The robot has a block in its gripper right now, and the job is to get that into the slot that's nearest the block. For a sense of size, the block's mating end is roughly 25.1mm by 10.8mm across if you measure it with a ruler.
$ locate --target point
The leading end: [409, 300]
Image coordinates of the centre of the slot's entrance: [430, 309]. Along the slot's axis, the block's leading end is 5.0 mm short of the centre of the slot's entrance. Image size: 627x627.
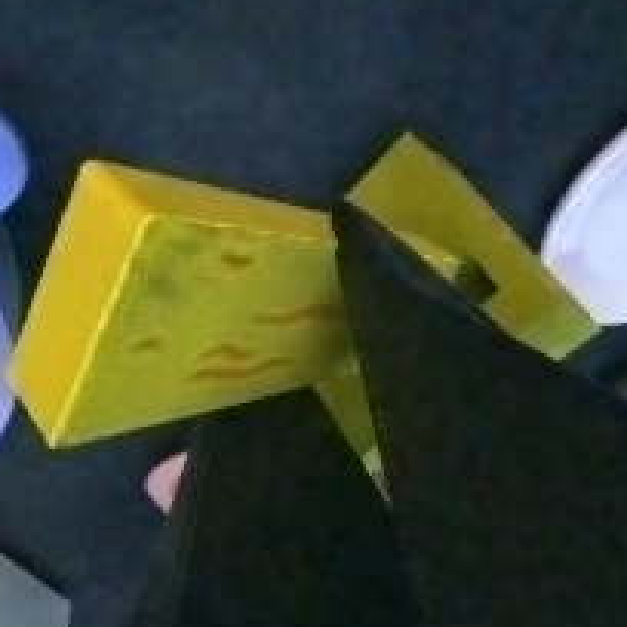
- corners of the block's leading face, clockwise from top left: [419, 234], [464, 262], [398, 364], [360, 333]
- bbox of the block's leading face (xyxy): [360, 234, 464, 364]
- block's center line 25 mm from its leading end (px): [348, 301]
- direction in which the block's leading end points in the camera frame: [0.58, 0.02, 0.81]
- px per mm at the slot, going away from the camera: 4.2
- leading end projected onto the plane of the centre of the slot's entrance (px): [421, 305]
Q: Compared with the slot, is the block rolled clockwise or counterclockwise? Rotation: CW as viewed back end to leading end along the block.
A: counterclockwise
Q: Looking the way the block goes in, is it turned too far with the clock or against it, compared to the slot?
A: Against it
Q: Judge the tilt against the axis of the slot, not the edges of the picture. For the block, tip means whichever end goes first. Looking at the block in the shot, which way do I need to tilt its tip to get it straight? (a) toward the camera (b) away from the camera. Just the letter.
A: a
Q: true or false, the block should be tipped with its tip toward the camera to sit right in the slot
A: true
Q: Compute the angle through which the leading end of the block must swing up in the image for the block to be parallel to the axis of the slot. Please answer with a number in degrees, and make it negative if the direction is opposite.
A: -10
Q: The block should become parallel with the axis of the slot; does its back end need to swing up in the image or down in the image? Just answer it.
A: up
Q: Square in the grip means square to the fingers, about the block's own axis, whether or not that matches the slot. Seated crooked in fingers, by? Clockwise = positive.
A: -15°
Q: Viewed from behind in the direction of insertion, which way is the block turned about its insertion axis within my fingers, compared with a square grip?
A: Anticlockwise
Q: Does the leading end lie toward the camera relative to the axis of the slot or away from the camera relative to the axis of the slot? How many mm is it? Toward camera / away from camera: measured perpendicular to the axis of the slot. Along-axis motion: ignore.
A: 2.5 mm away
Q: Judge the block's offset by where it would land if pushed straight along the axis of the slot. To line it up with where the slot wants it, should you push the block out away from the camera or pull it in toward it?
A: Pull in
